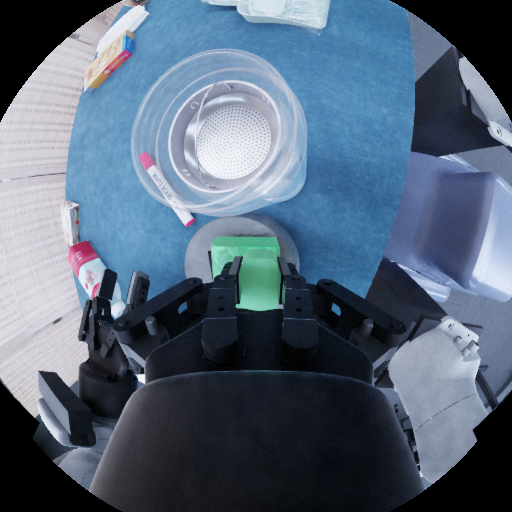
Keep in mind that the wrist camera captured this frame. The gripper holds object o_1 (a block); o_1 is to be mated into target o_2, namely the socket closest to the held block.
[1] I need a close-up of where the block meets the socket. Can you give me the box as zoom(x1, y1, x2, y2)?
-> zoom(190, 140, 340, 290)
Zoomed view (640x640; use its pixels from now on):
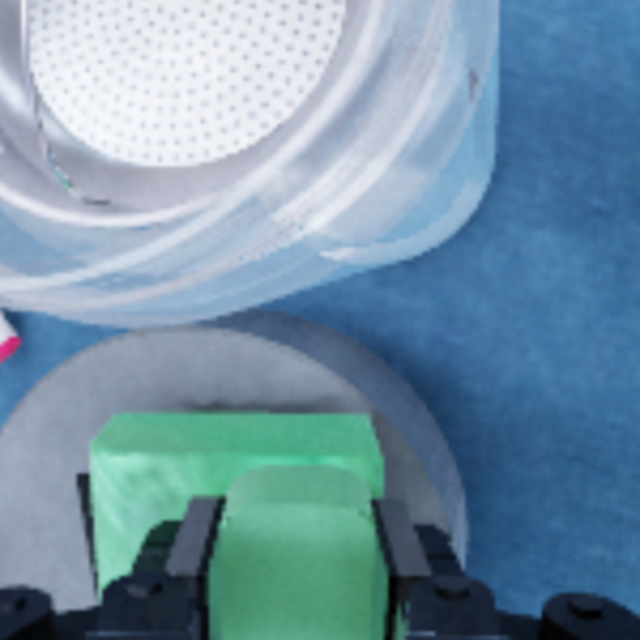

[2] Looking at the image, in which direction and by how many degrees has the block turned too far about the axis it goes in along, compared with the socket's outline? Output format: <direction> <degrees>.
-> clockwise 6

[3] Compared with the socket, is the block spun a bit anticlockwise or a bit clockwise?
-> clockwise

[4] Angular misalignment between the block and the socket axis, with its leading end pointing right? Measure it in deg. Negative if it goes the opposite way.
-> -13

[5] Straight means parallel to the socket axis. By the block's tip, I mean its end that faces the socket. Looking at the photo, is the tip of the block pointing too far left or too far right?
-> It's pointing too far left.

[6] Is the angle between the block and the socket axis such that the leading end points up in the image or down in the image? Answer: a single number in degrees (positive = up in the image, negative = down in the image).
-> 0

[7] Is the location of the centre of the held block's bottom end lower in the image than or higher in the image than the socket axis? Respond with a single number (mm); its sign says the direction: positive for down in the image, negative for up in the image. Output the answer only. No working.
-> -19.7

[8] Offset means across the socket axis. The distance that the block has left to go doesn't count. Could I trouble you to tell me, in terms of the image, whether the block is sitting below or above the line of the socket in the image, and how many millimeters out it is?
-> Above, 19.7 mm
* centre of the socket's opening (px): (195, 588)
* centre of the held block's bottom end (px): (242, 541)
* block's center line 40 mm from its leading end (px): (229, 615)
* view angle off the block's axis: 22°
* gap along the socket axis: 12.0 mm
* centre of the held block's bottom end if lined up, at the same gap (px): (179, 607)
